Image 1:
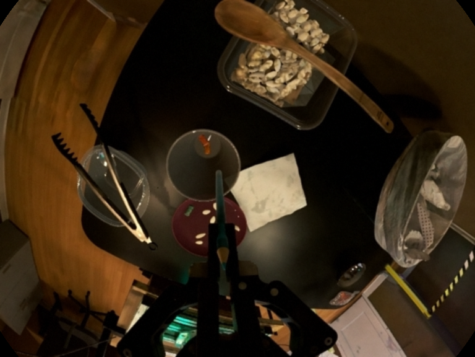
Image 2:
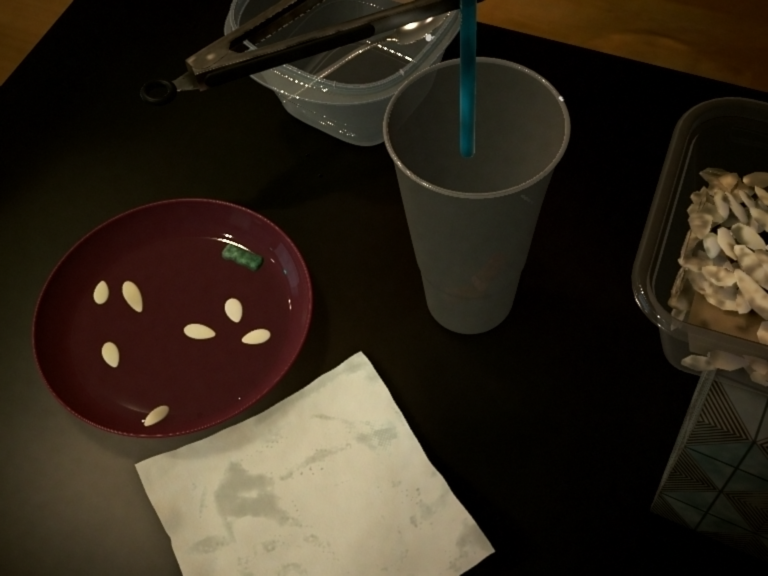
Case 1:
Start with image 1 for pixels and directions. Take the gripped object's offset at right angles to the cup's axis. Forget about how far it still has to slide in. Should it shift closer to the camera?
Yes
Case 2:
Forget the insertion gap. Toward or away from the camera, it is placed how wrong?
Too far away from the camera
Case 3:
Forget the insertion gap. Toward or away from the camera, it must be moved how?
Toward the camera
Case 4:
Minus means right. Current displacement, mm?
-21.1 mm
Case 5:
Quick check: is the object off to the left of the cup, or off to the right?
It's off to the right.
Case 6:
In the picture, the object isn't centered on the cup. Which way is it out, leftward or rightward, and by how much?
Rightward, 21.1 mm
